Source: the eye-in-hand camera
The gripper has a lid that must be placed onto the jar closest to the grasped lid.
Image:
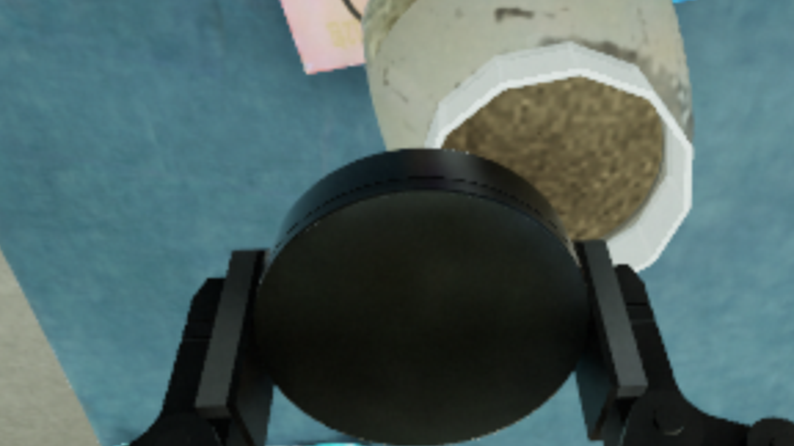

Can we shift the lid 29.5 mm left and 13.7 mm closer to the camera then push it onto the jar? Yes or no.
No. That move goes the wrong way. Swing the lid's rear end 3.4° left and 3.6° farther from the camera, pivoting on its leading end. Shift the lid 29.5 mm right and 13.7 mm closer to the camera. Then push it straight on.

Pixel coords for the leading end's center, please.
[424, 285]

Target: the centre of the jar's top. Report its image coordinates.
[556, 202]

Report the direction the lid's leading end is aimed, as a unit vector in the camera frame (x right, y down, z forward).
[-0.09, -0.55, 0.83]

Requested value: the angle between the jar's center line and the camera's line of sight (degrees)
34.2°

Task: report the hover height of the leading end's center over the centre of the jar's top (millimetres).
7.1 mm

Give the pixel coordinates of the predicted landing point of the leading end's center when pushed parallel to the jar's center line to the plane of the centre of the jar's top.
[425, 265]

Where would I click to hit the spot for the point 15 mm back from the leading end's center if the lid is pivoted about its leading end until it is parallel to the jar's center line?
[422, 335]
